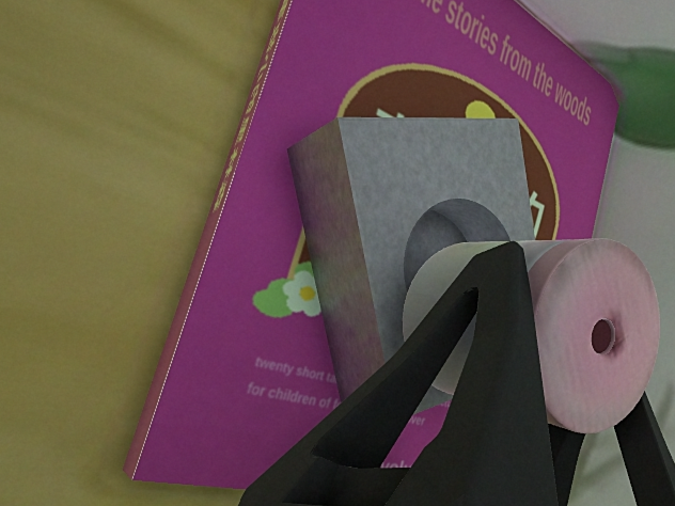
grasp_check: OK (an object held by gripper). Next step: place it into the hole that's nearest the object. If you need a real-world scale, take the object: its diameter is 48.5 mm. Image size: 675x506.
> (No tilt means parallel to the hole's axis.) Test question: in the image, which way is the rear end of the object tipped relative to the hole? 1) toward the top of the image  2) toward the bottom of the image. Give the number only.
2
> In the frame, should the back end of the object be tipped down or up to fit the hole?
up
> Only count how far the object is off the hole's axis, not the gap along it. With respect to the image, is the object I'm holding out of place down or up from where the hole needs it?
down
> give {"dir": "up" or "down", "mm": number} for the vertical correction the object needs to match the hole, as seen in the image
{"dir": "up", "mm": 16.4}
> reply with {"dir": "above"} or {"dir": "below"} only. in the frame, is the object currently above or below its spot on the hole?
{"dir": "below"}
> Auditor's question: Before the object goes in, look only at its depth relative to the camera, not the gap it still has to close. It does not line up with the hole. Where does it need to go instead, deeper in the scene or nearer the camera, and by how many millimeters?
Deeper in the scene, 9.2 mm
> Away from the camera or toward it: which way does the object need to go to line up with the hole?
away
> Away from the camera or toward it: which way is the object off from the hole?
toward
